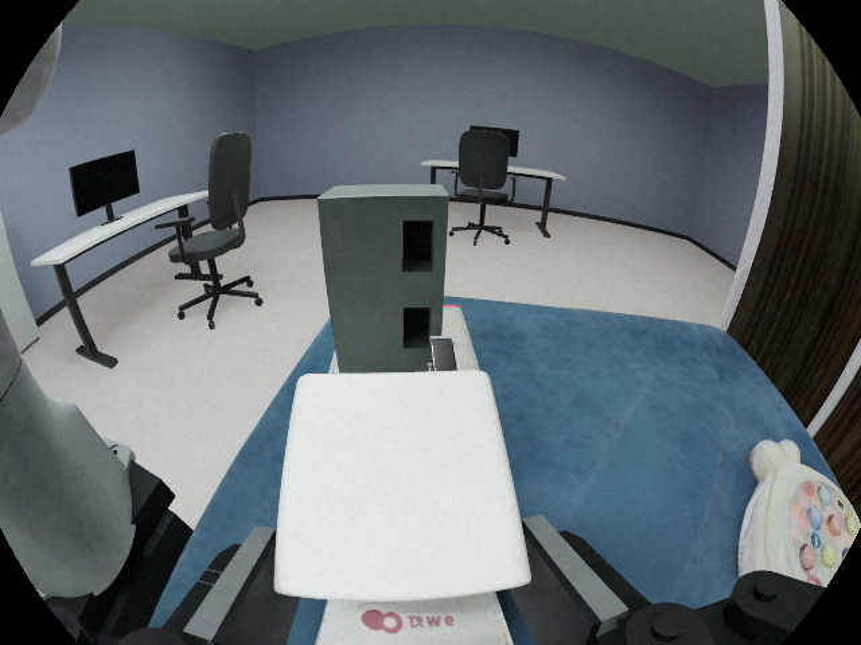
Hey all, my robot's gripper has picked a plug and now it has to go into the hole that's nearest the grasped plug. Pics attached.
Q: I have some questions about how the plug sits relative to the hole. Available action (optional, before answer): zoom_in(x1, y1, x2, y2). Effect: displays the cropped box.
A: zoom_in(320, 230, 630, 540)
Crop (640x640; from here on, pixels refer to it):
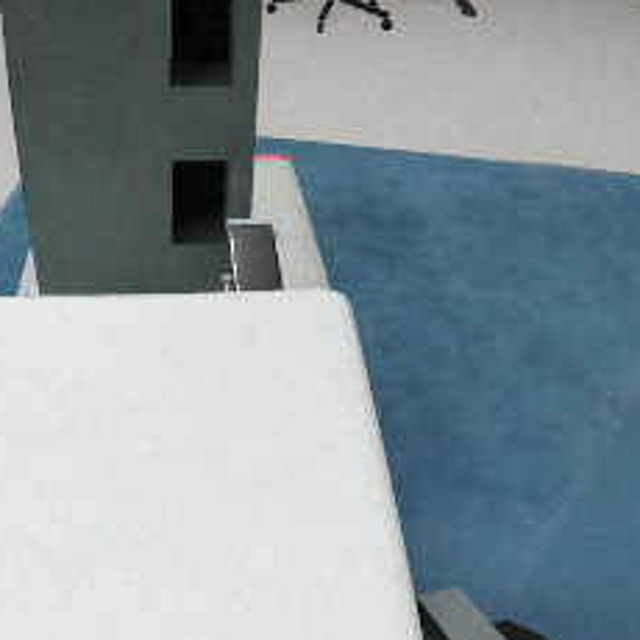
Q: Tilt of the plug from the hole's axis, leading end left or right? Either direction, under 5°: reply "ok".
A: ok
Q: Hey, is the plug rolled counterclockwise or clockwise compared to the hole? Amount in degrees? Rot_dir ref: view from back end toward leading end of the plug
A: 1° clockwise
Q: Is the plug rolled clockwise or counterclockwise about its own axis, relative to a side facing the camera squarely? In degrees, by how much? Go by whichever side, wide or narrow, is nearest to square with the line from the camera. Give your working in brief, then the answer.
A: Across its leading end, its midline runs from (223, 249) to (267, 248)
Square to the camera, that would run from (223, 251) to (267, 246)
So it's rolled about 9° clockwise
Final answer: 9° clockwise
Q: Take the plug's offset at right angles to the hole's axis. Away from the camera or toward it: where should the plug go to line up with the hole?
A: Away from it
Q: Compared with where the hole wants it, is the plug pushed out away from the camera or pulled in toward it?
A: Pulled in
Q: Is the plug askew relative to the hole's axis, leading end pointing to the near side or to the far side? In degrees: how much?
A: 14° to the near side
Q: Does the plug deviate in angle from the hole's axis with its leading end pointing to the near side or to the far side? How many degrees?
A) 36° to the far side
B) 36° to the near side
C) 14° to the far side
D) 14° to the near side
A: D
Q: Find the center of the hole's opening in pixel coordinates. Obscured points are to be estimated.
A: (199, 204)
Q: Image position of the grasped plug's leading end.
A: (245, 249)
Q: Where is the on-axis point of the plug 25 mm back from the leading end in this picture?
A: (264, 397)
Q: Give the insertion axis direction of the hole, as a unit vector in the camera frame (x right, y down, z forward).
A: [-0.06, -0.52, 0.85]
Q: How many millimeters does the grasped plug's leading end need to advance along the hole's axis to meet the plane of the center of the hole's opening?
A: 26.1 mm
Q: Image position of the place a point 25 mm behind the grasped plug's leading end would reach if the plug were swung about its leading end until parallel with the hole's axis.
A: (260, 370)
